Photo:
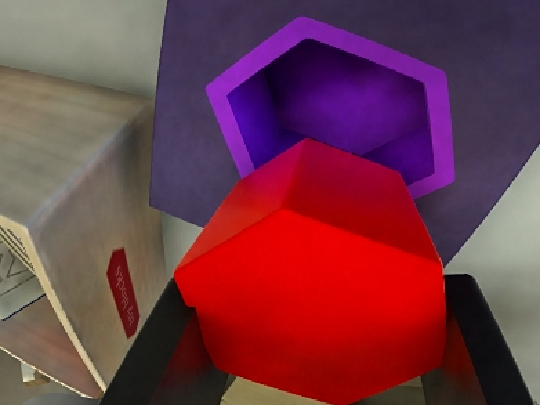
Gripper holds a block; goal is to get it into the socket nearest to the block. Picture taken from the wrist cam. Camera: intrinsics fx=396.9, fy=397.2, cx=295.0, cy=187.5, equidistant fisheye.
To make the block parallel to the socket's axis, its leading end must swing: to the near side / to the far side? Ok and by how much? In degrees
Near side, 19°
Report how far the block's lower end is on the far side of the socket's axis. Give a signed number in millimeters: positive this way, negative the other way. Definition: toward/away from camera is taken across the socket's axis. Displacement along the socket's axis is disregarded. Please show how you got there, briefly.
Leading end at (326, 213), socket at (332, 133)
Gap along the axis ≈ 5.4 mm
Pushed straight in, it lands at (329, 198)
Its miss has a component of 64.1 px to the far side
Scale that way ≈ 3.7 px/mm
Offset = 64.1 / 3.7 = 17.3 mm
Answer: 17.3
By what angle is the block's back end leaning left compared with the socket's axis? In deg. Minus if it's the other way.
-3
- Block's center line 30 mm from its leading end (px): (320, 288)
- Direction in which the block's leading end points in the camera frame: [0.10, -0.33, 0.94]
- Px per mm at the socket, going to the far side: 4.1
